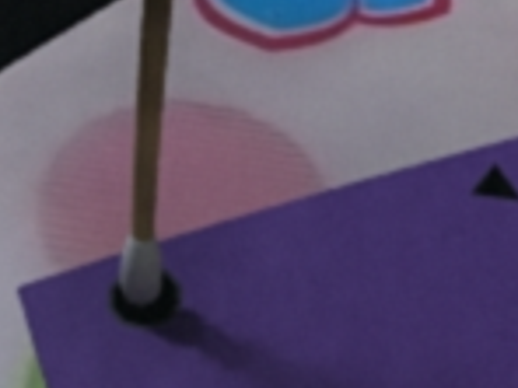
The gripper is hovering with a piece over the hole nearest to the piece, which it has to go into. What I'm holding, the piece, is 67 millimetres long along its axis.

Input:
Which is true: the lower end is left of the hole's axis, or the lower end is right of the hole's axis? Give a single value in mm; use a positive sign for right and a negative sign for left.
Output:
-0.5

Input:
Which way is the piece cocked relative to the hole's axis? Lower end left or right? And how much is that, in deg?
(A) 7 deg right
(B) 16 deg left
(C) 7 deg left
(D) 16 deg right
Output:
C

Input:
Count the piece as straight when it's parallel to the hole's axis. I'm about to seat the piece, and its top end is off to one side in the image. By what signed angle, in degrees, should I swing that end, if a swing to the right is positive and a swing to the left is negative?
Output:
-7°

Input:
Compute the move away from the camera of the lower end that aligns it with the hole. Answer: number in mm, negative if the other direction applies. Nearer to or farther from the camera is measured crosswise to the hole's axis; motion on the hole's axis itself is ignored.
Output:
0.6

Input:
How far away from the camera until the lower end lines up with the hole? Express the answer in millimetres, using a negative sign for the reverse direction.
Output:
0.6

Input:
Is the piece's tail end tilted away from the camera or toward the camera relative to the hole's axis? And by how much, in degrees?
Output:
3 deg away

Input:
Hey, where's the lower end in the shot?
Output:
(140, 299)

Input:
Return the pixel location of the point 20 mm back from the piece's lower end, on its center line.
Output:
(146, 145)

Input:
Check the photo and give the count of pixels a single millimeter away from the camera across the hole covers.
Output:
8.3

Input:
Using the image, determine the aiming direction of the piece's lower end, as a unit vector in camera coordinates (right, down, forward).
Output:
[-0.22, 0.62, 0.75]

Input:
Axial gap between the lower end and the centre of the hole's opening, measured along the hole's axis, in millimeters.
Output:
0.5 mm

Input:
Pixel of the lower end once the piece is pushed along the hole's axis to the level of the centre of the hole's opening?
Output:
(141, 302)

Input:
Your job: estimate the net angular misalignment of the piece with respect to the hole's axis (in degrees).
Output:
7
